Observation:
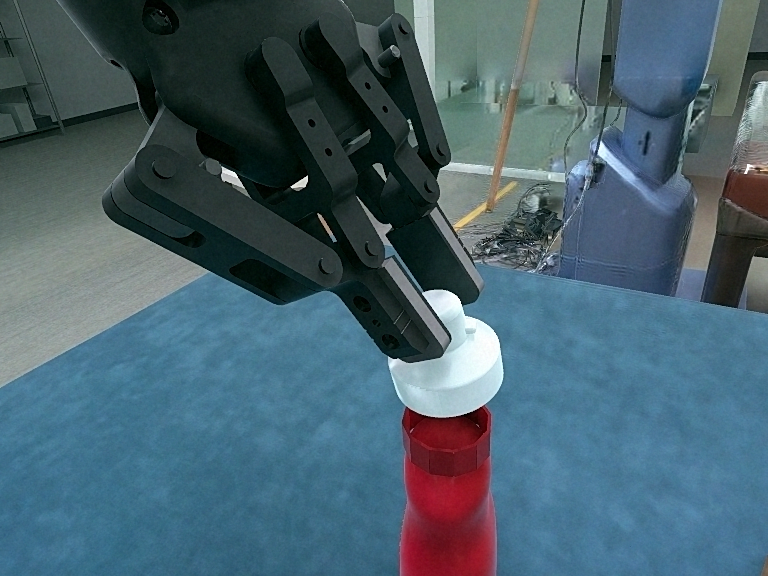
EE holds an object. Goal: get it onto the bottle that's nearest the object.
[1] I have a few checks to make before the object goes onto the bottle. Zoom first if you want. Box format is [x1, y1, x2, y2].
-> [320, 240, 570, 490]
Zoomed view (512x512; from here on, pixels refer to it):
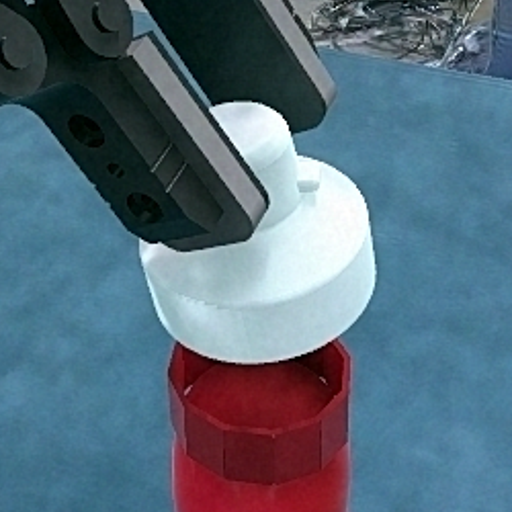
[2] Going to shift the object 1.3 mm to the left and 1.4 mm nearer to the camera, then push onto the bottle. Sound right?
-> No. Swing the object's back end 8° to the right and 5° further from the camera, pivoting on its bottom. Then make that move, and slide it straight on.
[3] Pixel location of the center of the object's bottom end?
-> (263, 280)
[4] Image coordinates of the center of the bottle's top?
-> (258, 364)
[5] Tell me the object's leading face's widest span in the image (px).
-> 223 px
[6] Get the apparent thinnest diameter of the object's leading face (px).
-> 154 px
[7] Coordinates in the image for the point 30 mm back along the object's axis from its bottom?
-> (235, 155)
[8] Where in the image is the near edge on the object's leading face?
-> (267, 364)
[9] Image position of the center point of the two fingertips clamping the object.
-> (237, 144)
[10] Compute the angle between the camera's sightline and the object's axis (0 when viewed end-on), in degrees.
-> 47°
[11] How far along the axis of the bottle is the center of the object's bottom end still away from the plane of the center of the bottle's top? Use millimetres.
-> 19.8 mm
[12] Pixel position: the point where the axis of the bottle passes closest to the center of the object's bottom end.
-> (256, 285)
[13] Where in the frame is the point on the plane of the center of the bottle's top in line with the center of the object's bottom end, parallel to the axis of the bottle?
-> (265, 359)
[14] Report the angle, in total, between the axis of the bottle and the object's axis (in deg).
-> 9°
